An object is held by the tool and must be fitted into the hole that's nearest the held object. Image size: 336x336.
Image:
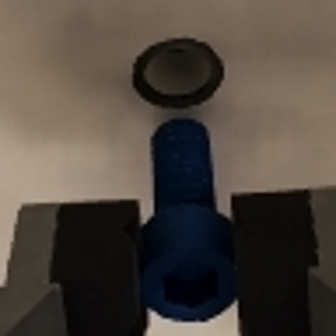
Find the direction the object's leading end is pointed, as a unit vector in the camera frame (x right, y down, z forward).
[-0.02, -0.55, 0.83]
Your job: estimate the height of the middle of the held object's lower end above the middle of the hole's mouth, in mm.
2.8 mm
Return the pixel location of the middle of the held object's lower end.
(180, 140)
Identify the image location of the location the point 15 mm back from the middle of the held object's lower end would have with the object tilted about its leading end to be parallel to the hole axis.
(186, 222)
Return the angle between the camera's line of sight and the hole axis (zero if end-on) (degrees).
42.2°
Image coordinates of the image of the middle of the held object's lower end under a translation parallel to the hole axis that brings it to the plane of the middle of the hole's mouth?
(179, 126)
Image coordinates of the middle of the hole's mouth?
(178, 74)
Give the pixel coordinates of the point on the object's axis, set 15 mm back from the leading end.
(185, 213)
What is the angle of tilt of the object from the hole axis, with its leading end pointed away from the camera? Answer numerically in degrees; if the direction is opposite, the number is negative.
+6.4
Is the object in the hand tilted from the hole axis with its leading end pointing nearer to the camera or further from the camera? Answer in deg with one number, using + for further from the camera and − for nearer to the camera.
+6.4
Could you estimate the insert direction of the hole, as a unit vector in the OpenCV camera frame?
[-0.03, -0.64, 0.77]
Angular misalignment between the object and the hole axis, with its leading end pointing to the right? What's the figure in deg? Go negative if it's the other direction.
0.0
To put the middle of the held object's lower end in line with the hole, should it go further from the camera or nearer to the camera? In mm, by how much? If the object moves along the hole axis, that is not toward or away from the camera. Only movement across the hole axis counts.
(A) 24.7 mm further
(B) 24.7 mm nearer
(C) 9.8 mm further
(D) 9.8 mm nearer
D
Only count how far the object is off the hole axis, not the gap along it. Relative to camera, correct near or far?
Near
